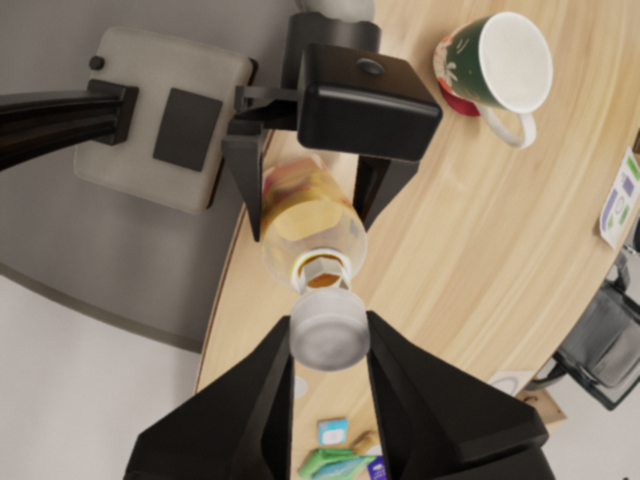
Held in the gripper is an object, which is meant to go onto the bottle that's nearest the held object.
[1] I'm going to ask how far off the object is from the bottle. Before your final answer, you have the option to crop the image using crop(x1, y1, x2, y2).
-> crop(250, 220, 400, 370)
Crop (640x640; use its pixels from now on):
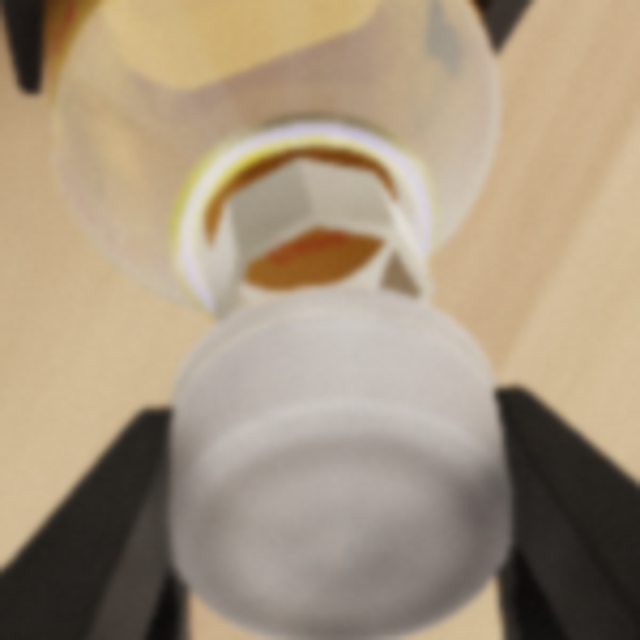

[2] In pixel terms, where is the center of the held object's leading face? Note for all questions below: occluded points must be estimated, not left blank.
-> [334, 420]

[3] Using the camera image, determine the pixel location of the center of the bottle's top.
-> [326, 307]

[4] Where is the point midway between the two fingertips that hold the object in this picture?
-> [335, 451]

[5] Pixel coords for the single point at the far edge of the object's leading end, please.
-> [364, 533]

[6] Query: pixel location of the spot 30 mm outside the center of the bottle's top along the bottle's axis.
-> [377, 495]

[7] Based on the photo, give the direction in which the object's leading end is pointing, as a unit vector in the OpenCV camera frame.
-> [-0.02, -0.42, 0.91]

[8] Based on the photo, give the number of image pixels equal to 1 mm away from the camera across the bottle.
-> 7.4

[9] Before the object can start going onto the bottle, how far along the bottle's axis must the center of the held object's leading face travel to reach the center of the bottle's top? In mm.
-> 24.7 mm

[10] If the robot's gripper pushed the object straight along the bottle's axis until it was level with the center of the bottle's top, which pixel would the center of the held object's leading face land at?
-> [297, 272]

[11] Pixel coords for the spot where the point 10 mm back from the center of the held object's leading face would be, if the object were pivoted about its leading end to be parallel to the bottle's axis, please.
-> [353, 494]

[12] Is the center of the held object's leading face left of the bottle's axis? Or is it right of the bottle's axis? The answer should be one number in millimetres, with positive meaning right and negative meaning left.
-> -2.0

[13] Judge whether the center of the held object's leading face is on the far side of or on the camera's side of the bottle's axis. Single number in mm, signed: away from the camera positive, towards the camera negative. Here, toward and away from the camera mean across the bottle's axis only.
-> -5.5

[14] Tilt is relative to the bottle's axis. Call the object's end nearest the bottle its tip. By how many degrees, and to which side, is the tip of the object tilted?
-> 7° to the right

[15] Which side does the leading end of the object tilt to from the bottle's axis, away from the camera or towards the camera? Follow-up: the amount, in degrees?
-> 2 degrees away

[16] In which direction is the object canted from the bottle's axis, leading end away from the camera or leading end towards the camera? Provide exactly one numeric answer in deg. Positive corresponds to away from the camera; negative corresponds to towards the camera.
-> 2

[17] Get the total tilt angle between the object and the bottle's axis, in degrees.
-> 7
